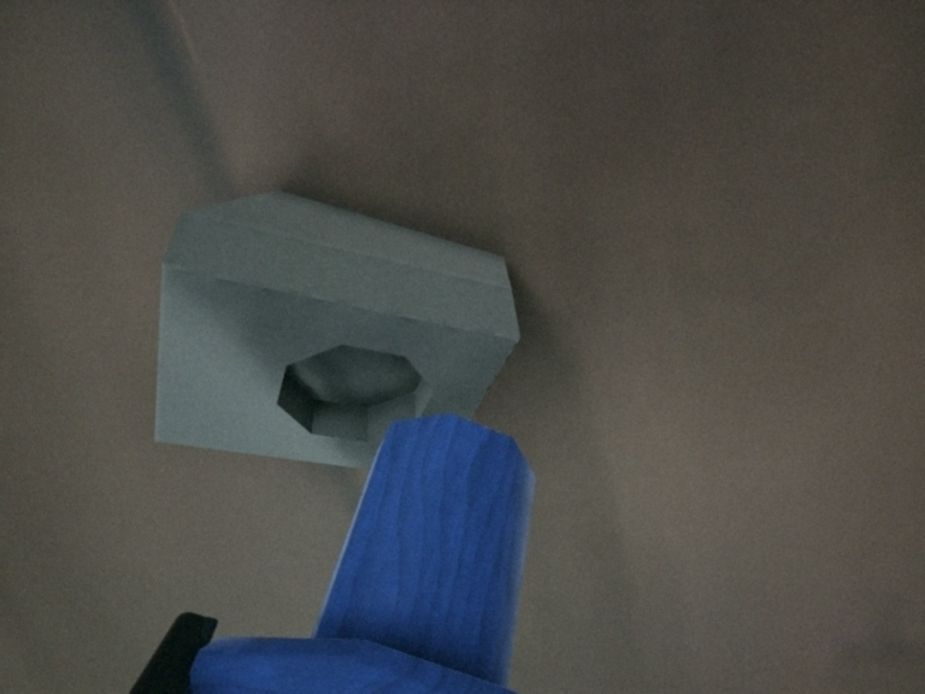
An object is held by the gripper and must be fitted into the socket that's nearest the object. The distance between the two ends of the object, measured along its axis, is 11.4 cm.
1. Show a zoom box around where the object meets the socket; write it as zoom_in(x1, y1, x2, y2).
zoom_in(220, 154, 760, 694)
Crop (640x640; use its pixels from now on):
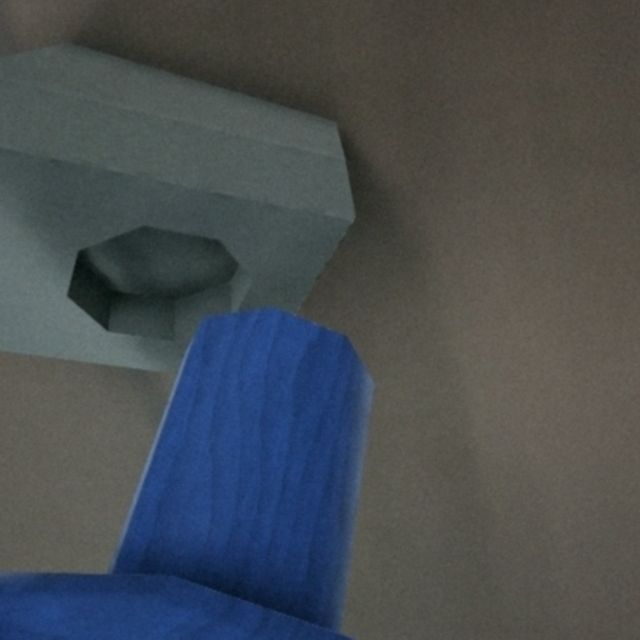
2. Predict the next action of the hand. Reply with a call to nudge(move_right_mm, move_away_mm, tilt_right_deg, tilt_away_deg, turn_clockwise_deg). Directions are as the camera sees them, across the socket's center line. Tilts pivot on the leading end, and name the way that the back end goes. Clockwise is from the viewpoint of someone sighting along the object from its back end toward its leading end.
nudge(-22.7, -1.6, 15, 2, 0)
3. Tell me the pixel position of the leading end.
[277, 368]
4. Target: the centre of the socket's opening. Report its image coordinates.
[160, 288]
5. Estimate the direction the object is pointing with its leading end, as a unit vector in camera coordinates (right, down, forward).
[0.19, -0.69, 0.70]
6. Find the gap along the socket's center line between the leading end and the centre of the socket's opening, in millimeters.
18
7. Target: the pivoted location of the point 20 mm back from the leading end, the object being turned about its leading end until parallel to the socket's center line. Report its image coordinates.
[285, 467]
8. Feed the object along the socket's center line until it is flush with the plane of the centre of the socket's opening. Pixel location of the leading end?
[272, 291]
